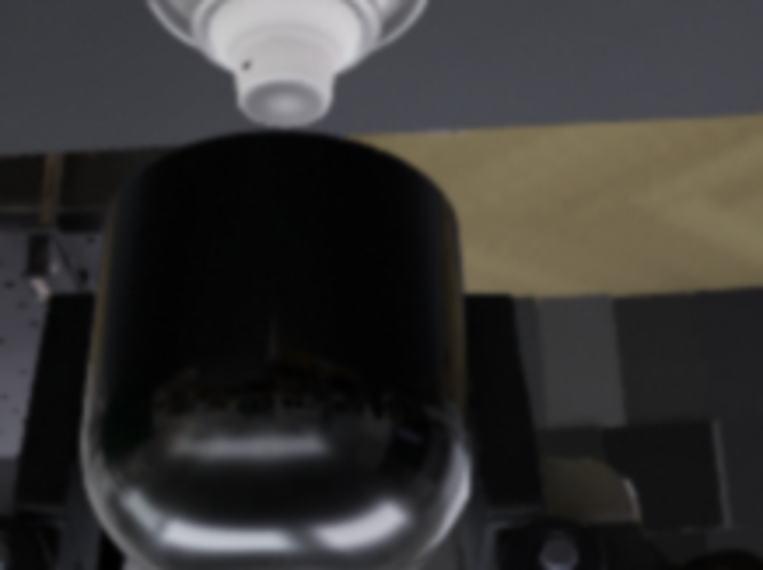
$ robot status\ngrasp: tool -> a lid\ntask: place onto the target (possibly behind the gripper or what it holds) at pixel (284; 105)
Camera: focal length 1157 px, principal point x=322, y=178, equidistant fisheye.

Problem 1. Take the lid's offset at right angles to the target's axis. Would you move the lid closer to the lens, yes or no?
No
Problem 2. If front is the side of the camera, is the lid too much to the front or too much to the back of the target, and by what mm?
Too much to the front, 3.7 mm.
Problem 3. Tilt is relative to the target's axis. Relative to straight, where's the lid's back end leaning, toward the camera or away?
It's leaning toward the camera.
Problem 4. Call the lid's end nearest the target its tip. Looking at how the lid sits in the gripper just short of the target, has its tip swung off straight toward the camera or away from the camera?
Its tip has swung 9° away from the camera.
